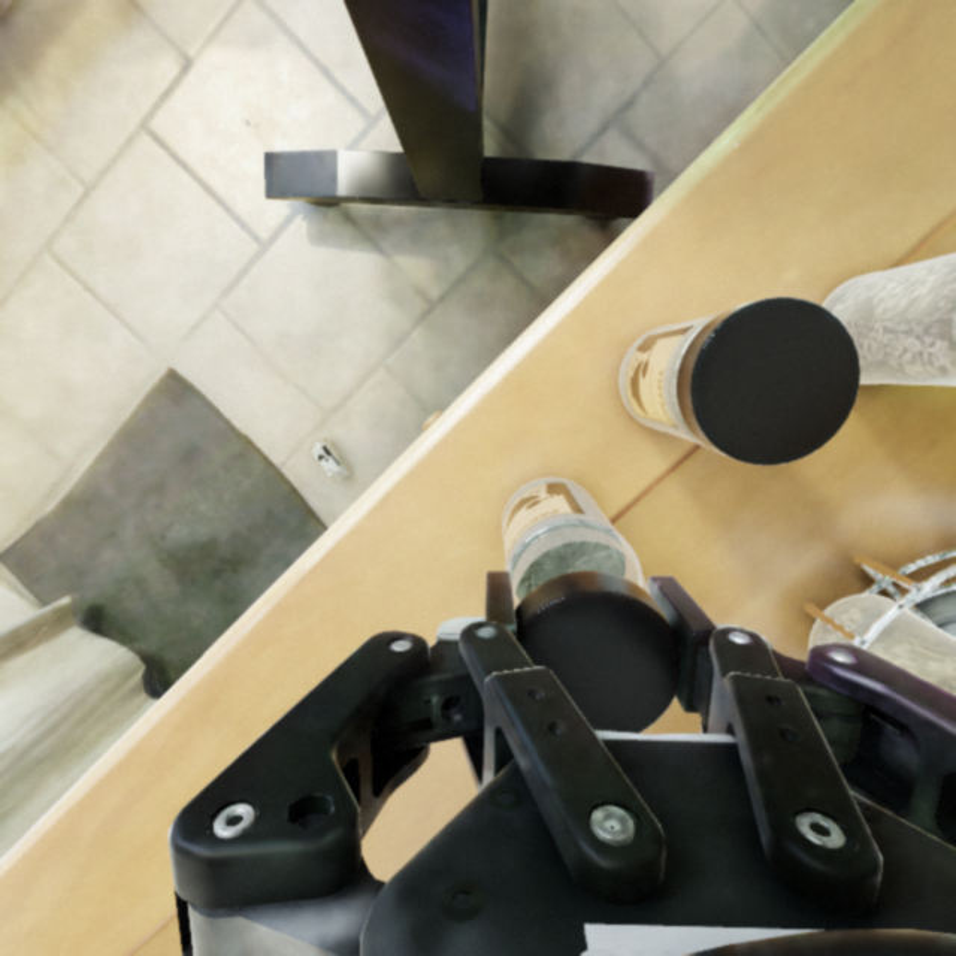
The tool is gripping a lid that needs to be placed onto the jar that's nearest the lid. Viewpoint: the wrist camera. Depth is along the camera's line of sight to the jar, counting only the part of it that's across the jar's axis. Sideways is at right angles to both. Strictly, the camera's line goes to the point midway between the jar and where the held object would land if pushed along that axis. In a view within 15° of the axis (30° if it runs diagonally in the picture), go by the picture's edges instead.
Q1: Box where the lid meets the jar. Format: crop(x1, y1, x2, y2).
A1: crop(440, 380, 810, 750)
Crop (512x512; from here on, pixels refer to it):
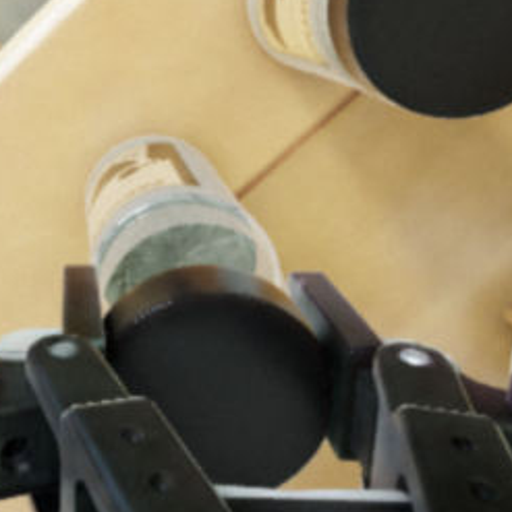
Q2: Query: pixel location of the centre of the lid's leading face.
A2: (201, 367)
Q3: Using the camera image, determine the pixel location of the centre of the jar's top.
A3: (185, 287)
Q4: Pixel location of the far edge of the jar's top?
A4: (215, 369)
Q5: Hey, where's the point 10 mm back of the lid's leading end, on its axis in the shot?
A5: (210, 397)
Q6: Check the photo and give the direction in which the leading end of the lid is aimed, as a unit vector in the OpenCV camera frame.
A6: [0.03, -0.26, 0.97]
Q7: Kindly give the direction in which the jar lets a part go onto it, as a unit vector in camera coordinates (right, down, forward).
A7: [0.02, -0.19, 0.98]
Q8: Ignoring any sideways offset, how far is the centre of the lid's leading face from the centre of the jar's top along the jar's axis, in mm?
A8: 26.3 mm
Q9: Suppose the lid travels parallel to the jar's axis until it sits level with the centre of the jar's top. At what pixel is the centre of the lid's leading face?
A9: (182, 311)
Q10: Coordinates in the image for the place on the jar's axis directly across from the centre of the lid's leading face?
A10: (205, 339)
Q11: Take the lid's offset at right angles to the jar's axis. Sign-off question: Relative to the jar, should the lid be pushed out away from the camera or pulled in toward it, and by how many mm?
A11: In toward the camera, 5.4 mm
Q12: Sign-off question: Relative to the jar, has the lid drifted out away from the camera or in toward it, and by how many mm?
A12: Out away from the camera, 5.4 mm
